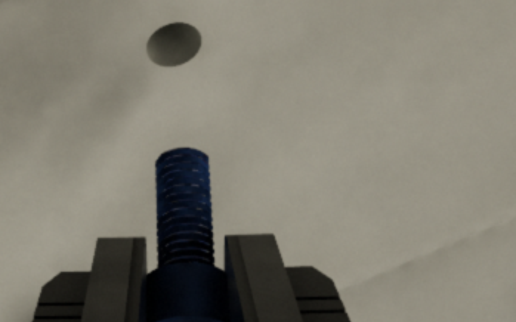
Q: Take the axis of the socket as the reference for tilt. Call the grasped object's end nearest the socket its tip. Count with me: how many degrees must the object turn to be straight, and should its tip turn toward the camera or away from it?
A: 8.7 degrees, away from the camera.
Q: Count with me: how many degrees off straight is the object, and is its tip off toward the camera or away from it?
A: 8.7 degrees, toward the camera.
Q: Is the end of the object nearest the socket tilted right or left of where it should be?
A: right
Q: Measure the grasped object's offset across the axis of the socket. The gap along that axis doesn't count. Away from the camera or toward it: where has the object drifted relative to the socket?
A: Away from it
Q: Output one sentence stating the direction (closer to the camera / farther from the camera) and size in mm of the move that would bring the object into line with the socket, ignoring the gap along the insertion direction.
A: Move it 4.0 mm closer to the camera.
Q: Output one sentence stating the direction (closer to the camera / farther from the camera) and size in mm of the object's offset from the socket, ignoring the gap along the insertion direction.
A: The object is 4.0 mm farther from the camera.
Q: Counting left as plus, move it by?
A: -4.8 mm
